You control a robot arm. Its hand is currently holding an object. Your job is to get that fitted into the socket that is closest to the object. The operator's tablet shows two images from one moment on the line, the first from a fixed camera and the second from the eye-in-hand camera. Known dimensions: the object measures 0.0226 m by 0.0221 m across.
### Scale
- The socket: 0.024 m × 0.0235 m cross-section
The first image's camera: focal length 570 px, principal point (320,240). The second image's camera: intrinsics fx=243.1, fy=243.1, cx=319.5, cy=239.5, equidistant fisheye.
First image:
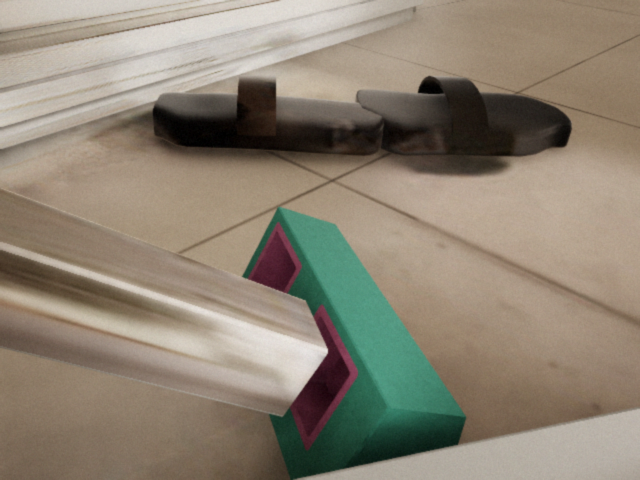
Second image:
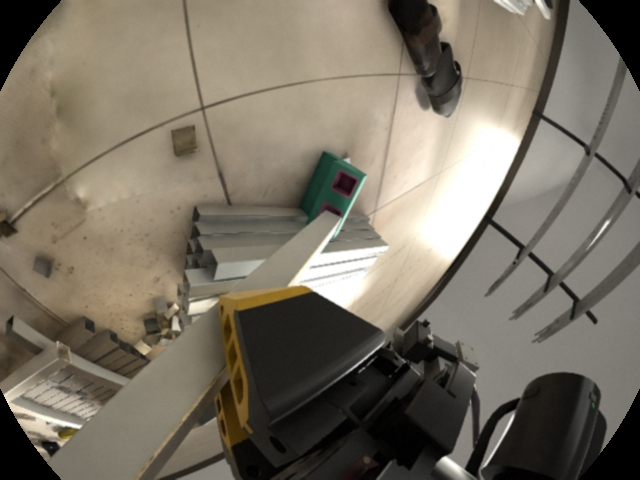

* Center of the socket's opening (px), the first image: (314,374)
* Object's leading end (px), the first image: (293,356)
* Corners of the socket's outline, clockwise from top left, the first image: (320,315), (350,373), (308,438), (284,375)
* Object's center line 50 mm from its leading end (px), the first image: (106,298)
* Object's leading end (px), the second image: (330,221)
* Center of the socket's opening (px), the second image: (329,215)
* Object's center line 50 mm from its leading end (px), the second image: (320,232)
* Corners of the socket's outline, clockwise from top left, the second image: (325,203), (341,212), (333,227), (318,218)
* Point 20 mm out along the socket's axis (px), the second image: (323,219)
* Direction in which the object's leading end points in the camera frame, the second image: [0.25, -0.31, 0.92]
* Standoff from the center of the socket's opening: 10.8 mm
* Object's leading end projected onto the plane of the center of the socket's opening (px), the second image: (333,219)
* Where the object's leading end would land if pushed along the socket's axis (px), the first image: (327,362)
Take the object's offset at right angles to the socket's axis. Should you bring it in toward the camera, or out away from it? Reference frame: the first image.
Out away from it
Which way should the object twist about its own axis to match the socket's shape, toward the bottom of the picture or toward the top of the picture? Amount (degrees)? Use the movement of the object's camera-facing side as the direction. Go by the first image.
Down, 2°
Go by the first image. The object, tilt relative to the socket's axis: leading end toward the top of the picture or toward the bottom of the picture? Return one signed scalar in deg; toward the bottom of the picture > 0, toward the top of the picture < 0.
7
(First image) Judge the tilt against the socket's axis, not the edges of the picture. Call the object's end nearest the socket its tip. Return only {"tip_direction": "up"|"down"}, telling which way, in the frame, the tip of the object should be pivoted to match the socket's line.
{"tip_direction": "up"}
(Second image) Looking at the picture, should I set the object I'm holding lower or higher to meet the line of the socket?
higher
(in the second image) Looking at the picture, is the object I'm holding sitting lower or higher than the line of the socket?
lower
